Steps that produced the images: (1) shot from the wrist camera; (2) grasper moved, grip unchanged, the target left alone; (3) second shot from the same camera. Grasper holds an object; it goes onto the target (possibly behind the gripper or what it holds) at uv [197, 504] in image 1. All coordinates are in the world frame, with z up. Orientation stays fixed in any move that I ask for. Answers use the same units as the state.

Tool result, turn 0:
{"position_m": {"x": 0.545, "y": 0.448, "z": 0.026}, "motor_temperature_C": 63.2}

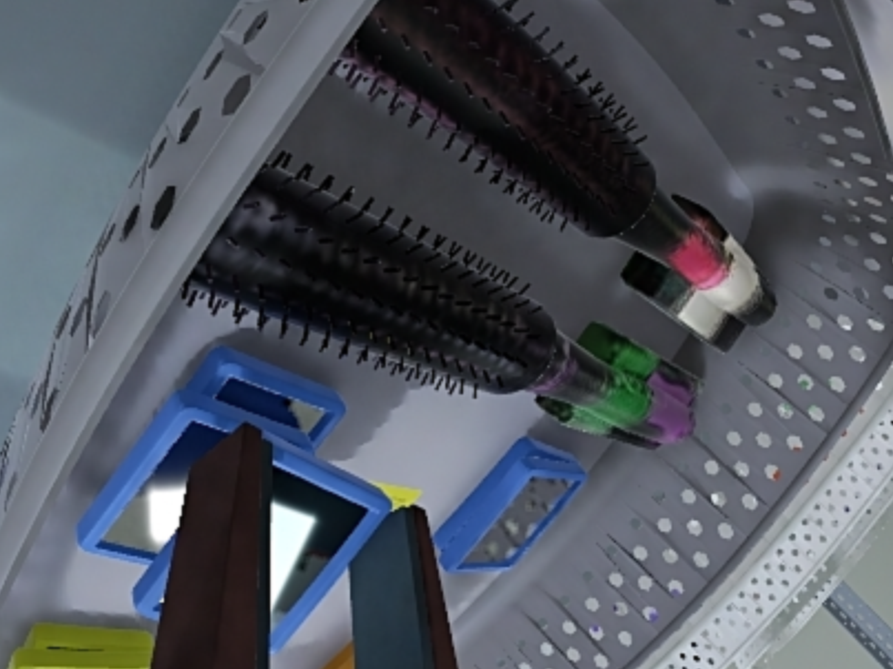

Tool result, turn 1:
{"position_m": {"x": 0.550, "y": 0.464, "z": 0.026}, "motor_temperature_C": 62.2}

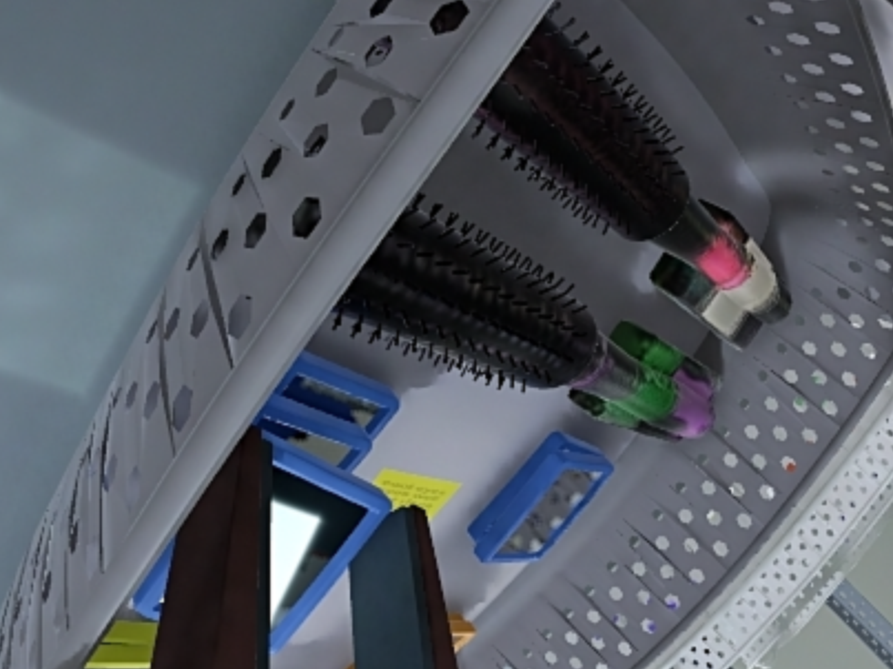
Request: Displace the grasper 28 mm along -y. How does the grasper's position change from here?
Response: {"x": 0.000, "y": -0.028, "z": 0.000}
